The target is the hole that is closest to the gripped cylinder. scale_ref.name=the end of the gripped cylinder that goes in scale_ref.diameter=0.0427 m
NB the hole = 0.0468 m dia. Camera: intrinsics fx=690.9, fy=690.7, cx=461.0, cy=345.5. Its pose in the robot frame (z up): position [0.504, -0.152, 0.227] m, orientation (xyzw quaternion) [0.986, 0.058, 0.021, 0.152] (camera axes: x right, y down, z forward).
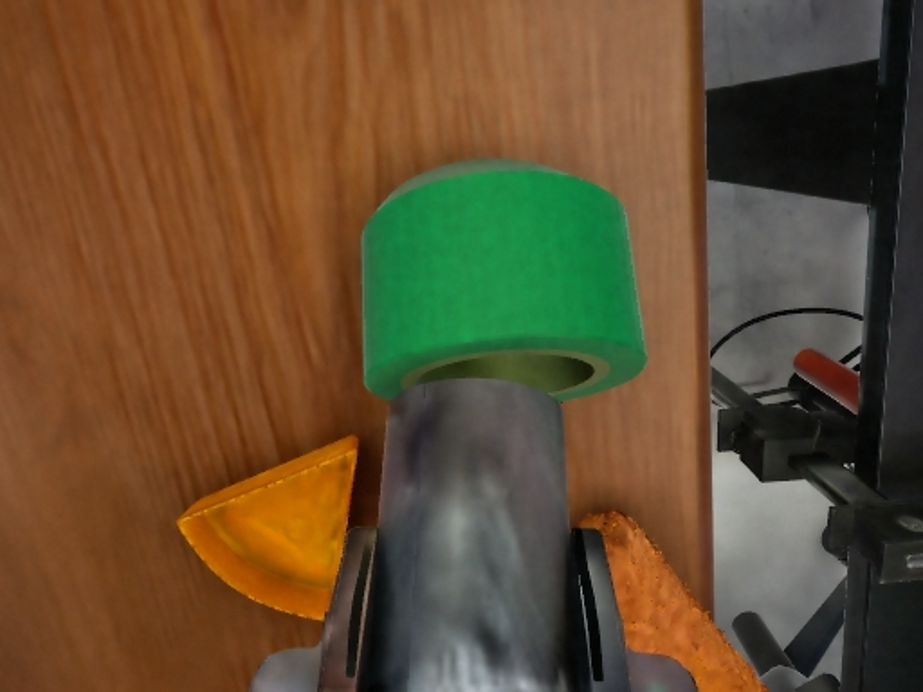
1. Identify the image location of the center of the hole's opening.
(504, 379)
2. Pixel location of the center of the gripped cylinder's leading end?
(475, 415)
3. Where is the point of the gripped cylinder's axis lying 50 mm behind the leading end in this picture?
(471, 637)
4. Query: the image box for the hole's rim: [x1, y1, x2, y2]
[416, 354, 594, 400]
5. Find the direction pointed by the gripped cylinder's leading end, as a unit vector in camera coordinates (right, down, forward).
[0.03, -0.88, 0.47]
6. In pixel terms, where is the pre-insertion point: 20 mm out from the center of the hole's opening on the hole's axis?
(510, 455)
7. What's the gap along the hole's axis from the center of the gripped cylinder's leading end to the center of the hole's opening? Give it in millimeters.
11.4 mm
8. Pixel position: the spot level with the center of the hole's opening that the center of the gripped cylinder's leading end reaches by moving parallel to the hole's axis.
(472, 370)
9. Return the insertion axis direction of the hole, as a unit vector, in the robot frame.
[-0.14, 0.81, -0.57]
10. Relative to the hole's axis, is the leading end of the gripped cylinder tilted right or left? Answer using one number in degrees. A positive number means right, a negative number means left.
4.1
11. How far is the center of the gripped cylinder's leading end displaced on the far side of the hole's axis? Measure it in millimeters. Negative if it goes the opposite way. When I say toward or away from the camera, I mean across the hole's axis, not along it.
-11.6
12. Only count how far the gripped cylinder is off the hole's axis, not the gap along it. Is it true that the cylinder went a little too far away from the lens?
No
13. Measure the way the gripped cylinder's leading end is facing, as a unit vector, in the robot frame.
[-0.04, 0.70, -0.71]
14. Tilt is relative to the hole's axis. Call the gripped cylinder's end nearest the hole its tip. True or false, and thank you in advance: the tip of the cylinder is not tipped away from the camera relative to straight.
False
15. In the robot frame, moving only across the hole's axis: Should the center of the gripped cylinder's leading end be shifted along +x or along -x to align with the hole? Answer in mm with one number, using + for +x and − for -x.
9.6
